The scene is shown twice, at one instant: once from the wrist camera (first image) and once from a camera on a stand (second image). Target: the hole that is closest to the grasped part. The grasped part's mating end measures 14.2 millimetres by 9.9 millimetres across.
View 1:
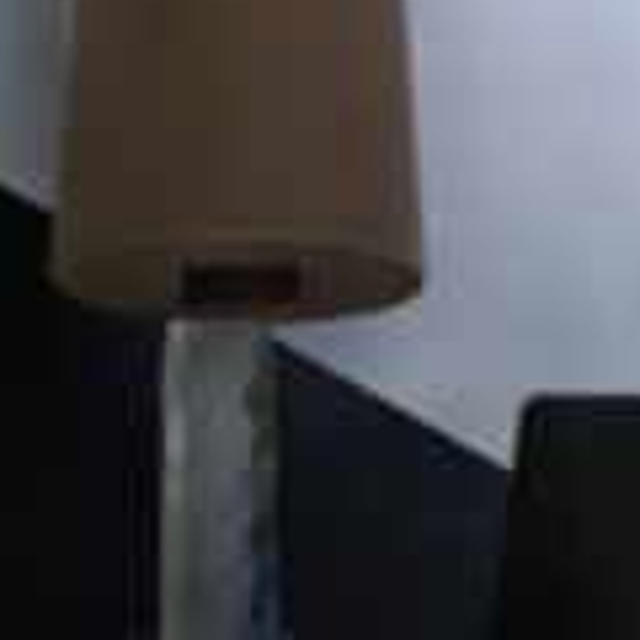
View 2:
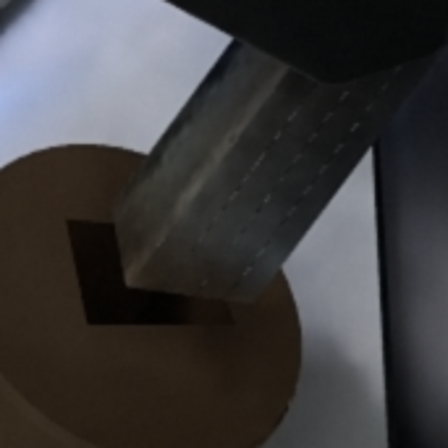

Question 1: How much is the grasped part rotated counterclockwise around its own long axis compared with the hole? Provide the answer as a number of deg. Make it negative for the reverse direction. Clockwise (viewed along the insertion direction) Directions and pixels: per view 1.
-4
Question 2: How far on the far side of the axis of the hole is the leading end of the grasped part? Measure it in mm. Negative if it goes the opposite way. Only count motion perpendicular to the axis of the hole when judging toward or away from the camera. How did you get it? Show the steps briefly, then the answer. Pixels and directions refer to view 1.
View 1: leading end at (215, 331), hole at (238, 285)
View 2: leading end at (181, 256), hole at (151, 272)
Let g be the gap along the axis, d the offset away from view 1's camera, and s the offset to the right in view 1
s ≈ -2.2 mm
In view 1 it looks 4.2 mm out along the axis: 0.98 g + 0.21 d = 4.2
In view 2 it looks 1.4 mm across the axis (right is positive): 0.75 d - 0.66 s = 1.4
Solving: g = 4.3 mm, d = -0.1 mm
=> -0.1
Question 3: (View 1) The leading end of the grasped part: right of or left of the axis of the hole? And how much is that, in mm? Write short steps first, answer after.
Leading end at (215, 331), hole at (238, 285)
Gap along the axis ≈ 4.3 mm
Pushed straight in, it lands at (215, 284)
Its miss has a component of 22.3 px left
Scale that way ≈ 10.07 px/mm
Offset = 22.3 / 10.07 = 2.2 mm
=> 2.2 mm left
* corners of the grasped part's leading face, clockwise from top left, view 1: (166, 316), (271, 318), (261, 346), (163, 344)
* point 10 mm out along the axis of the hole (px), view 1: (239, 397)
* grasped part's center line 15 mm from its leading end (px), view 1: (216, 509)
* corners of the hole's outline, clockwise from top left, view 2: (65, 218), (201, 231), (235, 324), (84, 327)
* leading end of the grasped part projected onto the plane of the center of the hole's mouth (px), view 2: (155, 291)
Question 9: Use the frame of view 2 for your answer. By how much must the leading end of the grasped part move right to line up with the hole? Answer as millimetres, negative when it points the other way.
-1.4
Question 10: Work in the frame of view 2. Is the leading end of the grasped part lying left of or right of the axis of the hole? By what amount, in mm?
1.4 mm right
